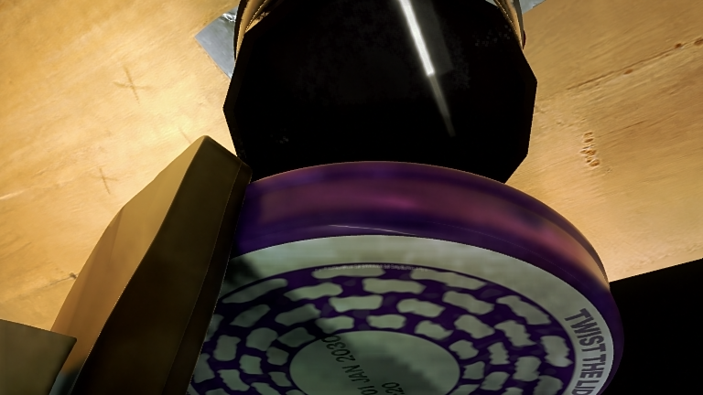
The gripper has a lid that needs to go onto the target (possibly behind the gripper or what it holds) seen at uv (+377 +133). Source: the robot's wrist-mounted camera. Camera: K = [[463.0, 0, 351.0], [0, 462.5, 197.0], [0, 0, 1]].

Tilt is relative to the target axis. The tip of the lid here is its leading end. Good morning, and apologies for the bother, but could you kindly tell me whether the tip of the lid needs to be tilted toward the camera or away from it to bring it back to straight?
Away

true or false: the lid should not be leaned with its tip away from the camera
false

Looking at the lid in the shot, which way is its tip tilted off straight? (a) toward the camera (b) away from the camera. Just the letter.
a

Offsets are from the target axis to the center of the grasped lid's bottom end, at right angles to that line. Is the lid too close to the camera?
No.

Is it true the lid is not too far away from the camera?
No

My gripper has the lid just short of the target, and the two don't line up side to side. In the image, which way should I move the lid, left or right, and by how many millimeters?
Right, 0.9 mm
